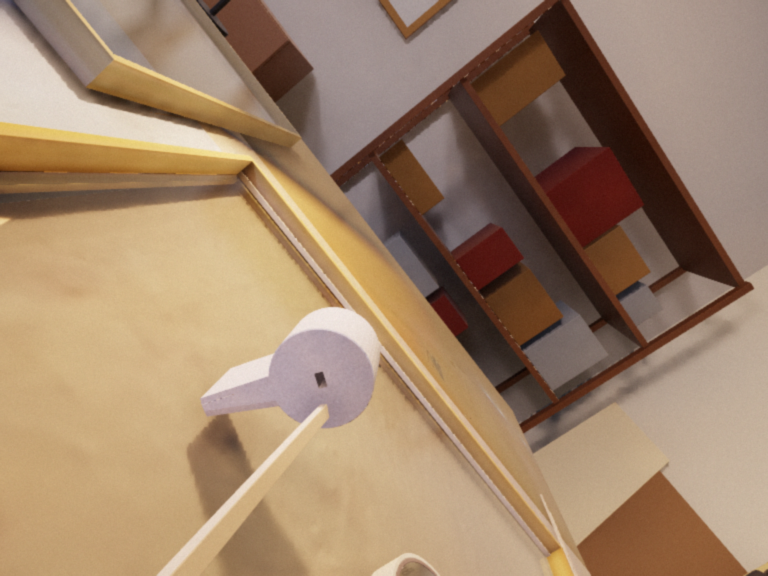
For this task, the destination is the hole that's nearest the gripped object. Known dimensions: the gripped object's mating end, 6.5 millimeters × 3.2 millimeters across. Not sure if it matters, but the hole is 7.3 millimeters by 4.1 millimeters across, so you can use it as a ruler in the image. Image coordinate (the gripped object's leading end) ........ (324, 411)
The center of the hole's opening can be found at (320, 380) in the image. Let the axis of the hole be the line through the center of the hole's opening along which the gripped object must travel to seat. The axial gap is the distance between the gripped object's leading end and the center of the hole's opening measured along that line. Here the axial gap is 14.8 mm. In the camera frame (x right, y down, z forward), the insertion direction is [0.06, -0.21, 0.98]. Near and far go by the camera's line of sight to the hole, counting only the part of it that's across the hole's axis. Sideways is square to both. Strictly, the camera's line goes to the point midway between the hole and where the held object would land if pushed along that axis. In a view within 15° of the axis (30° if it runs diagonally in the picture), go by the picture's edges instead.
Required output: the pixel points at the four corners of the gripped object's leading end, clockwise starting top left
(319, 404), (326, 403), (329, 417), (322, 418)
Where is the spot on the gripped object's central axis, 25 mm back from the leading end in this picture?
(306, 433)
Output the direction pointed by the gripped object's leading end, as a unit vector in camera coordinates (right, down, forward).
[0.14, -0.05, 0.99]
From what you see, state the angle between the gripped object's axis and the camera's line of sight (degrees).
23
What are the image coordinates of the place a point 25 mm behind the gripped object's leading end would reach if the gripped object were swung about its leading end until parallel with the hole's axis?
(311, 444)
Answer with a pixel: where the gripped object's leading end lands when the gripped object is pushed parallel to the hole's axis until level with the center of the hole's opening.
(330, 395)
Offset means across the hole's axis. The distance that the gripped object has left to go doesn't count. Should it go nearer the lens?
Yes
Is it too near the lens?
No
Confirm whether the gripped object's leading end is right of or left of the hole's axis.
right
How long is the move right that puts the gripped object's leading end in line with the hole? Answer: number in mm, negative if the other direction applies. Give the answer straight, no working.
-6.7
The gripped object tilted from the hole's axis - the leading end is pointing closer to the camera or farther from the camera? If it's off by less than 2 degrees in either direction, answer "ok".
farther
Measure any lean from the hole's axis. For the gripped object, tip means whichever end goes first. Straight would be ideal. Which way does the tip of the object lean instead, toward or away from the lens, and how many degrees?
Away from the lens, 7°
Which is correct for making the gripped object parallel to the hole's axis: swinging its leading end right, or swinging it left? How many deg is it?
8 degrees left
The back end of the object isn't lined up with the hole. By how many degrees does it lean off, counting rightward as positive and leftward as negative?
-8°
